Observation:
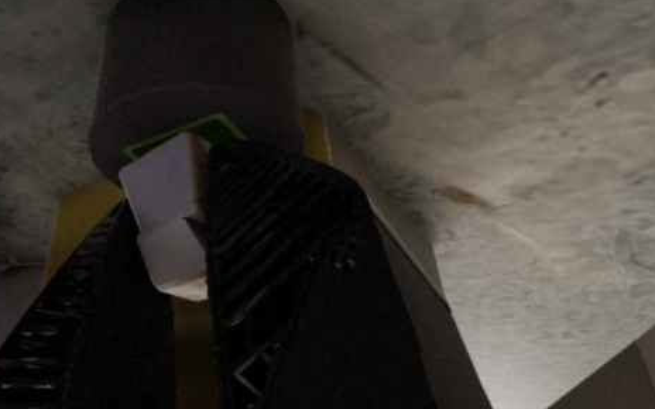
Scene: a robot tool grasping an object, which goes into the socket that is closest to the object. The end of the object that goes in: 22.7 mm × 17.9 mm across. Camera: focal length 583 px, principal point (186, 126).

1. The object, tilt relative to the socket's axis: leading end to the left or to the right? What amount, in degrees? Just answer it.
Left, 7°

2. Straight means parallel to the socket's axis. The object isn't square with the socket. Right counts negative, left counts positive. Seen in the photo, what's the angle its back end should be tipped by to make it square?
7°

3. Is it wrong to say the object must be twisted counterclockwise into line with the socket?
Yes

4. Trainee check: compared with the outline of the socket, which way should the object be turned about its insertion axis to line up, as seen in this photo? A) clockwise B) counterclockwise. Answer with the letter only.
A

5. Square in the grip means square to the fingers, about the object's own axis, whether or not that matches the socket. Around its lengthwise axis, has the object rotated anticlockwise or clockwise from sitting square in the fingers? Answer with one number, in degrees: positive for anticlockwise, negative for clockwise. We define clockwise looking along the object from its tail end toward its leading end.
7

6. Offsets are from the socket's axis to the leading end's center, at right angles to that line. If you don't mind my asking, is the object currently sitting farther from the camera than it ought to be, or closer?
closer

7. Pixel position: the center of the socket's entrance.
(195, 155)

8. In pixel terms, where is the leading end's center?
(177, 162)

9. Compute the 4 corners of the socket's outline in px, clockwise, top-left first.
(129, 150), (217, 117), (260, 159), (176, 186)

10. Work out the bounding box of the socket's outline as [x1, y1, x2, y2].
[129, 117, 260, 186]

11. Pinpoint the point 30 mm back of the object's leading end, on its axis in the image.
(189, 286)

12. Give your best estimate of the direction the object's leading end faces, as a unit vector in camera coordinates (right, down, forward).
[-0.09, -0.81, 0.58]

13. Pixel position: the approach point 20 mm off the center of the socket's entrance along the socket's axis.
(193, 229)

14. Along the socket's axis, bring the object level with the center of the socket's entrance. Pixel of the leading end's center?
(178, 145)

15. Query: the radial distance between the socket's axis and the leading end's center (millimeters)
6 mm
